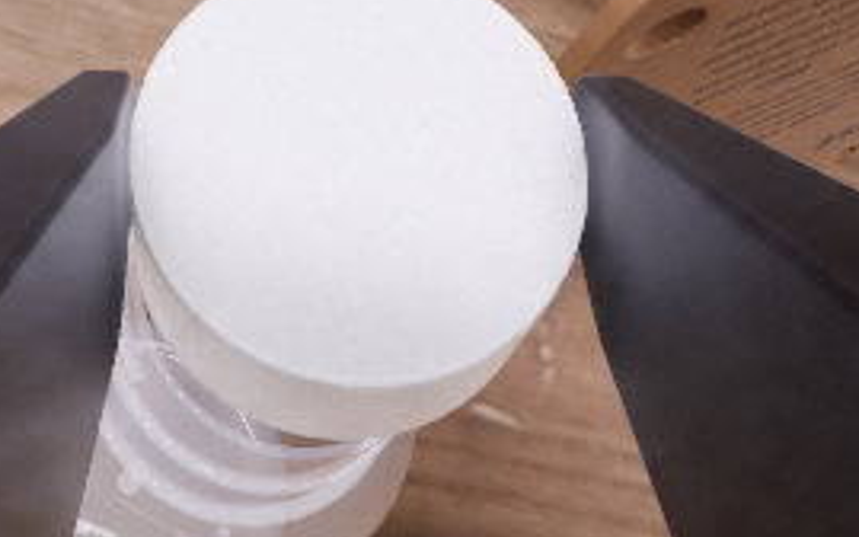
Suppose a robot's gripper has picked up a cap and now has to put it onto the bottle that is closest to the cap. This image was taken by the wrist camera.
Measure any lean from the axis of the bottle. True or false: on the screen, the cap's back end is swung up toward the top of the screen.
False
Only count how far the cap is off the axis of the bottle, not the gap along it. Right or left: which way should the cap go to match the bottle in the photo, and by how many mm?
Left, 1.5 mm
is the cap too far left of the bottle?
no
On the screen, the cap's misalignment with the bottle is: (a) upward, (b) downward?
(a) upward
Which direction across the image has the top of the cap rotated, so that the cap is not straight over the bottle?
Left
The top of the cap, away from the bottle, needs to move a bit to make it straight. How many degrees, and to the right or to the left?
13.5° to the right
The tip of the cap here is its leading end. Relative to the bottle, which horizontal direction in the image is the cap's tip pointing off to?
Right
